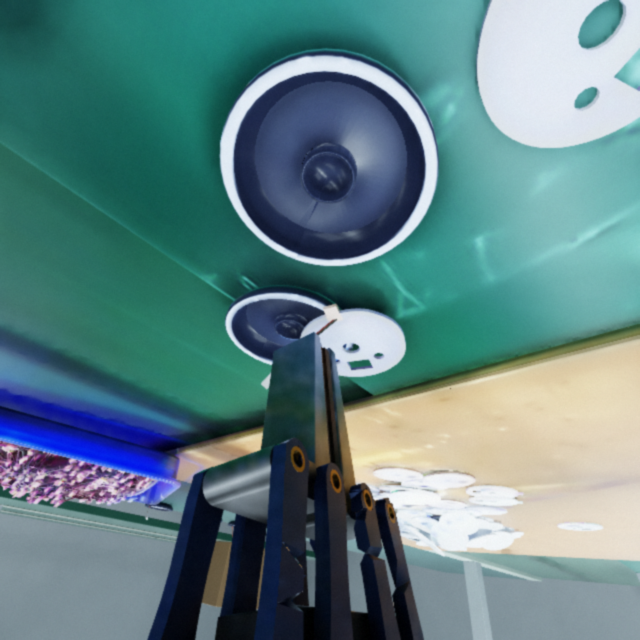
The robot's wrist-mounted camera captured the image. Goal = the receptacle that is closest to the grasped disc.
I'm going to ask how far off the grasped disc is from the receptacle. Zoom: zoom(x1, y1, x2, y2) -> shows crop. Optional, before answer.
zoom(160, 140, 520, 500)
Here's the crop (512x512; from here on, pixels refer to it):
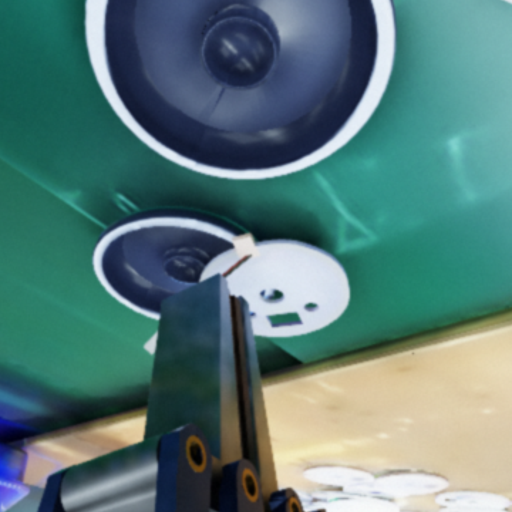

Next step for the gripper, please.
Move the grasped disc 30.7 mm left and 4.0 mm away from the camera. Then guide it straight in.

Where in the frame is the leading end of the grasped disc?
(268, 289)

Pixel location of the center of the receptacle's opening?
(183, 280)

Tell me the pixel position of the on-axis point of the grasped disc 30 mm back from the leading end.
(263, 366)

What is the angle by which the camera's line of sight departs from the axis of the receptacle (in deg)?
56°

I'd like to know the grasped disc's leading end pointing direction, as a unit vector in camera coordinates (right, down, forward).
[0.11, -0.76, 0.64]

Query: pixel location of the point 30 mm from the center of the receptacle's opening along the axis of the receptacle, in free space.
(168, 355)

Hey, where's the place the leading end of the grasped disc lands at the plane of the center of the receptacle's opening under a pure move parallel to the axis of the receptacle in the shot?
(269, 285)
